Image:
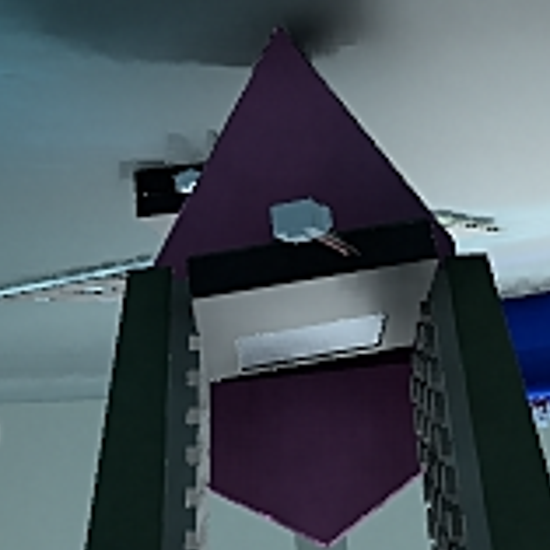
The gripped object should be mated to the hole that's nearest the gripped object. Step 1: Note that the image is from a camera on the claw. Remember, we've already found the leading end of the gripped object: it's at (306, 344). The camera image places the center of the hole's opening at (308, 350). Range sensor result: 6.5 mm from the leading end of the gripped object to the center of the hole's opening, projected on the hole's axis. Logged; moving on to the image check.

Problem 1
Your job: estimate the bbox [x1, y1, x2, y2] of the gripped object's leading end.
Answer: [200, 308, 412, 381]

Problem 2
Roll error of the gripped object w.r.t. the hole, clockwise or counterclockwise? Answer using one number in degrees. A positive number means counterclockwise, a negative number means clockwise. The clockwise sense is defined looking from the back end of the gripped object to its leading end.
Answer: 5

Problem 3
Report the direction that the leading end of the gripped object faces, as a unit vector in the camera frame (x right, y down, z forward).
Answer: [-0.04, 0.52, 0.85]

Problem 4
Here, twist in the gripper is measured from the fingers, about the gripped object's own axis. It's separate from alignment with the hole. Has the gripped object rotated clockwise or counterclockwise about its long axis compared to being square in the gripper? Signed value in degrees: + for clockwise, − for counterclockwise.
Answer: -7

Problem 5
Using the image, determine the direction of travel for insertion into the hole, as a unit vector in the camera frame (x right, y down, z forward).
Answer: [0.06, 0.33, 0.94]

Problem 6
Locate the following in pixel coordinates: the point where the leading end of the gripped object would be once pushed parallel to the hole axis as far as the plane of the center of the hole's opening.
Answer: (311, 347)

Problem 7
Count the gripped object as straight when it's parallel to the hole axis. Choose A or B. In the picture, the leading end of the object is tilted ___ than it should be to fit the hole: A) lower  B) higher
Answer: A

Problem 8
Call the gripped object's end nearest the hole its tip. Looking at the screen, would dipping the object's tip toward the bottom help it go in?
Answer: No

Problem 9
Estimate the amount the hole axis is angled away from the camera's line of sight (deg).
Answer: 6°

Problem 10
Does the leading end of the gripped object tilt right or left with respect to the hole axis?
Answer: Left
